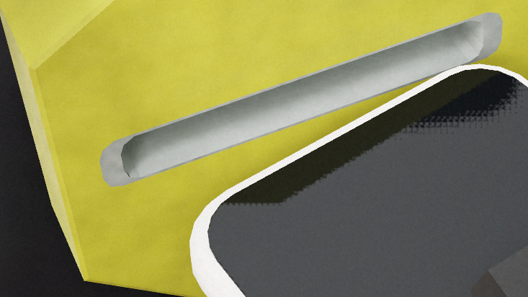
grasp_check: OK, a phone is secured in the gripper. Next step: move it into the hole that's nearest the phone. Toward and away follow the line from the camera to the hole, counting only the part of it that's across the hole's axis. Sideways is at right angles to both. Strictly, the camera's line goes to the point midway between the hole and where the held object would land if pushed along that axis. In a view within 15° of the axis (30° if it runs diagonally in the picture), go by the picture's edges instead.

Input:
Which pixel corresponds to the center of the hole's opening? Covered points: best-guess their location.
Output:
(307, 97)

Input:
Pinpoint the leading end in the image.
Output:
(334, 140)

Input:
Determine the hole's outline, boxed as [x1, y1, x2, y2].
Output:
[124, 23, 483, 173]

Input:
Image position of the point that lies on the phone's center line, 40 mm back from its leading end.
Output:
(464, 283)

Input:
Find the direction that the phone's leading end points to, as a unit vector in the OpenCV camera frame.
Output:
[-0.56, -0.66, 0.51]

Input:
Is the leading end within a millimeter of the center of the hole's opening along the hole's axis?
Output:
No

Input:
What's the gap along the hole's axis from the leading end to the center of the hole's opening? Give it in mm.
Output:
13 mm

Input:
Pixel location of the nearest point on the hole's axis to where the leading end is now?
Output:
(335, 139)

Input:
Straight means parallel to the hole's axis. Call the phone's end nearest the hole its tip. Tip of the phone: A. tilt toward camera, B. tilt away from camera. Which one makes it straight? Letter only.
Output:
B

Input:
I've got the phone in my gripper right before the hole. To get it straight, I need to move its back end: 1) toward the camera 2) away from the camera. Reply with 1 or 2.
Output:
1

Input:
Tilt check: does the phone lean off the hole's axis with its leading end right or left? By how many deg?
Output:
Left, 8.0°

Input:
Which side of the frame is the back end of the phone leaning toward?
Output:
Right

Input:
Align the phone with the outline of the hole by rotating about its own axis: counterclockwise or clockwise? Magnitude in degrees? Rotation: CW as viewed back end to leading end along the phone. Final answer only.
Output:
Counterclockwise, 1.2°
